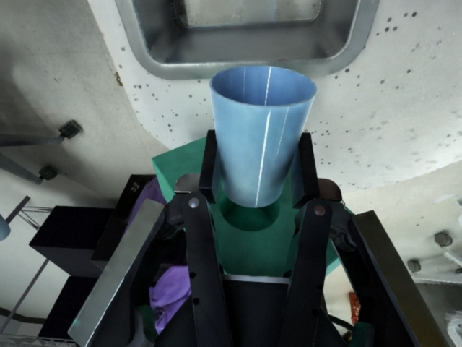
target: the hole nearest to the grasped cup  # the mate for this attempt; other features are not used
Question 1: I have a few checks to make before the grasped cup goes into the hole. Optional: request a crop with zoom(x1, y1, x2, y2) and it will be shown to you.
zoom(110, 30, 370, 290)
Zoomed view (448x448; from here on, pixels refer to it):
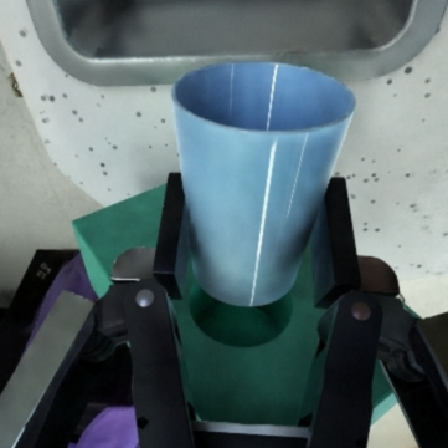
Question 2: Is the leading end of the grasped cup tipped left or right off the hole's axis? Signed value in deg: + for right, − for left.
1
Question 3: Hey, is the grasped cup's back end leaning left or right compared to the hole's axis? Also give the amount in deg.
Left, 1 deg
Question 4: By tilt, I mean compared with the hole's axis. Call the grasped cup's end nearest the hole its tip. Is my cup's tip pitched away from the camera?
No.
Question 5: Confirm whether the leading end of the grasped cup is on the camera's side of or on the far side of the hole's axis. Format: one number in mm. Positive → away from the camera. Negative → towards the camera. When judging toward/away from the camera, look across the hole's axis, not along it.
-3.1
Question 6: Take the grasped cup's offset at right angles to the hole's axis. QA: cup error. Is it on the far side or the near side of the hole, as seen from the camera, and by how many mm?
Near side, 3.1 mm
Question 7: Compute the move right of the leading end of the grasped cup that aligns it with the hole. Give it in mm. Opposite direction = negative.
0.1
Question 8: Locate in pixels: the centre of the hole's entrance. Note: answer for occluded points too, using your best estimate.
x=240, y=300
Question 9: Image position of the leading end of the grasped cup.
x=244, y=268
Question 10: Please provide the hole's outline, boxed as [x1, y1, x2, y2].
[188, 261, 292, 347]
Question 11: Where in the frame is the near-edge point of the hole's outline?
x=234, y=346
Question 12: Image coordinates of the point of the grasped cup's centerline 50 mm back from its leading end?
x=256, y=146
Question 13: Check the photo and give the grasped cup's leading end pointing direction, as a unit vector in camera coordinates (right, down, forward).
[-0.01, 0.75, 0.67]
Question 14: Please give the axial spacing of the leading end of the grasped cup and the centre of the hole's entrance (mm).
24.6 mm
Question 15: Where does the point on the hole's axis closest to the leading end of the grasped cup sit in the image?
x=245, y=262
